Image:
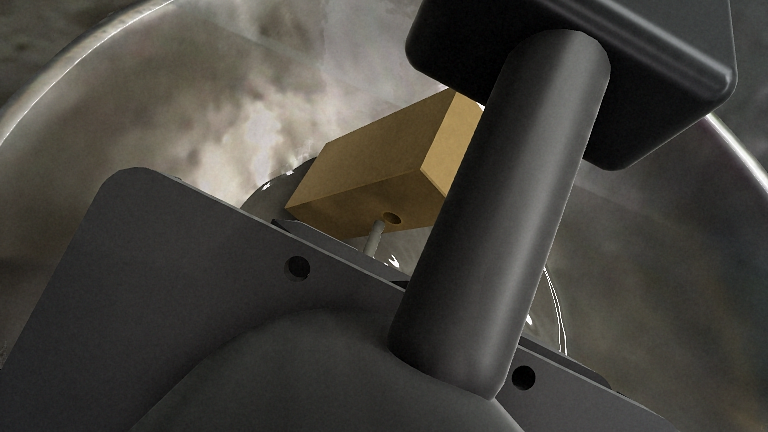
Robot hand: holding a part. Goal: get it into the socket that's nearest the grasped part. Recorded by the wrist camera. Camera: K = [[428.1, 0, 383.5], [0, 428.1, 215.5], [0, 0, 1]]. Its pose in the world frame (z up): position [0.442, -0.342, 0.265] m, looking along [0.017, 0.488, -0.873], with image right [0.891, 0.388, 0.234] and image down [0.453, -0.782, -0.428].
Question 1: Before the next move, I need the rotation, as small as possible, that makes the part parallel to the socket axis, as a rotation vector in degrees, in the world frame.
[-1, 0, -5]
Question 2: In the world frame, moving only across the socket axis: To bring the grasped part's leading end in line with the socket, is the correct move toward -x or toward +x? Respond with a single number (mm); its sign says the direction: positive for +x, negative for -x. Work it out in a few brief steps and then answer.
Move to the right ≈ 3.8 mm, along [1.00, 0.00, 0.03]
Move away from the viewer ≈ -4.6 mm, along [0.03, 0.00, -1.00]
x: 3.8 × 1.0 + -4.6 × 0.03 = 3.7 mm
Answer: 3.7
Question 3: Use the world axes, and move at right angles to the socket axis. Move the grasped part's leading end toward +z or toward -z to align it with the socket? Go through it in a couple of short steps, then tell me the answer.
Move to the right ≈ 3.8 mm, along [1.00, 0.00, 0.03]
Move away from the viewer ≈ -4.6 mm, along [0.03, 0.00, -1.00]
z: 3.8 × 0.03 + -4.6 × -1.0 = 4.7 mm
Answer: +z
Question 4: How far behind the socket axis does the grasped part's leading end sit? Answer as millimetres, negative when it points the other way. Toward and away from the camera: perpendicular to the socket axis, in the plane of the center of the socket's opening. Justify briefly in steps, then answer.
Leading end at (379, 223), socket at (392, 218)
Gap along the axis ≈ 2.1 mm
Pushed straight in, it lands at (381, 219)
Its miss has a component of 5.2 px away from the viewer
Scale that way ≈ 1.14 px/mm
Offset = 5.2 / 1.14 = 4.6 mm
Answer: 4.6
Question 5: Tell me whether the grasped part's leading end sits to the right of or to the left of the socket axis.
Left
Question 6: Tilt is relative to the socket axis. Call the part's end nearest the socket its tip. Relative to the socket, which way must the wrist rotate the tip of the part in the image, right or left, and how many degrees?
Right, 5 degrees
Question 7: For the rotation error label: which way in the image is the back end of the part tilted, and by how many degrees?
Right, 5°
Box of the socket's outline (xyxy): [383, 212, 401, 224]
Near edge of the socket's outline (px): (394, 213)
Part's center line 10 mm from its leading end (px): (372, 242)
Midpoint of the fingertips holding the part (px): (337, 330)
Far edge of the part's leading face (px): (378, 225)
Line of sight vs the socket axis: 61 degrees
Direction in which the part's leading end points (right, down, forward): [0.31, -0.83, 0.47]
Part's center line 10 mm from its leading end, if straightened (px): (370, 241)
